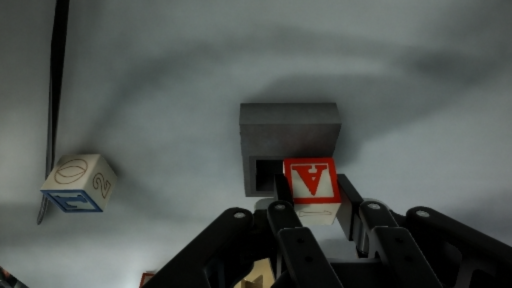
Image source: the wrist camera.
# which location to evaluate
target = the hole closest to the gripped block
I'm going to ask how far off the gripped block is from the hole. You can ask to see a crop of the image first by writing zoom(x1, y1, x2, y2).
zoom(250, 108, 430, 288)
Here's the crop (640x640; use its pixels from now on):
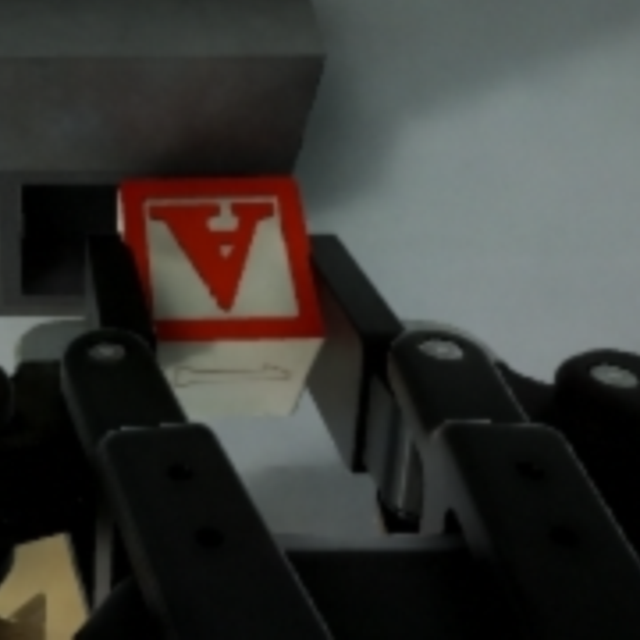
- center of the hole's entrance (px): [114, 244]
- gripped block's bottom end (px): [199, 224]
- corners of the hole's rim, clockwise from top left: [18, 184], [221, 183], [198, 296], [22, 296]
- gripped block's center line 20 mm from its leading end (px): [212, 324]
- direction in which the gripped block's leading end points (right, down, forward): [0.00, -0.79, 0.62]
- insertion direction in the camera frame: [0.01, -0.74, 0.68]
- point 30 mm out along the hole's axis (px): [124, 389]
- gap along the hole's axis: 1.6 mm
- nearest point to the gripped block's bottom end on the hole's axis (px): [115, 251]
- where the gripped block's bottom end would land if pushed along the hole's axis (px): [198, 217]
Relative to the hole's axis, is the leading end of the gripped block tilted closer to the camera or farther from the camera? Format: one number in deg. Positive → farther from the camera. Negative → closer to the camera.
-5
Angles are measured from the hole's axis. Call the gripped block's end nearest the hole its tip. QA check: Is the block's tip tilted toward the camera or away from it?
The tip is tilted 5° toward the camera.
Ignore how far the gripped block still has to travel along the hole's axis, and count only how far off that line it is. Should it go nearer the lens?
No
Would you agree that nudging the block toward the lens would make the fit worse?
Yes
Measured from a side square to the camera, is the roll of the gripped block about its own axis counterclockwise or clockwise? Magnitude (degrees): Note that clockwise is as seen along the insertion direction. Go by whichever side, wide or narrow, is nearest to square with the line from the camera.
9° clockwise
